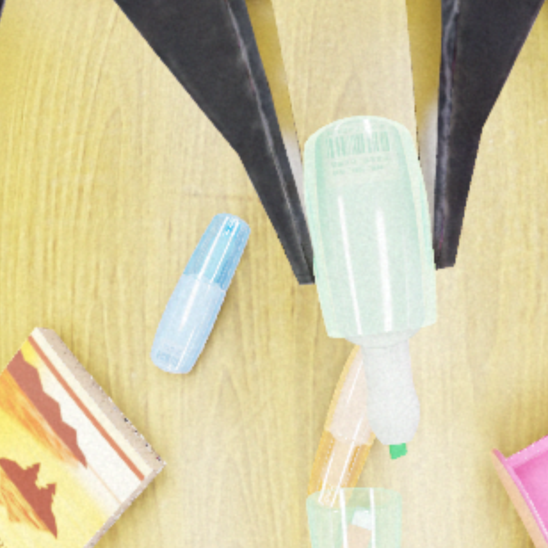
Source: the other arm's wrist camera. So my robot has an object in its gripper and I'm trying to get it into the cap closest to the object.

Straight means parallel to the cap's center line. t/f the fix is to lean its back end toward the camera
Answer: false
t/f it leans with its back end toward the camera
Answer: true
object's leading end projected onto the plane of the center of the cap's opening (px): [399, 498]
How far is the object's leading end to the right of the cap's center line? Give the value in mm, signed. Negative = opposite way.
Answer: 11.7
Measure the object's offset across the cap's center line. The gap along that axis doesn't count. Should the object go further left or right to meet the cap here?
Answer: left
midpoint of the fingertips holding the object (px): [375, 276]
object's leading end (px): [399, 459]
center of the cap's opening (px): [354, 498]
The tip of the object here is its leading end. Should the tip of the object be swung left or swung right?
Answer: It should be swung left.
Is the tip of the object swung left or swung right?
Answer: It's swung right.
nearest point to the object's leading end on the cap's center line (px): [352, 459]
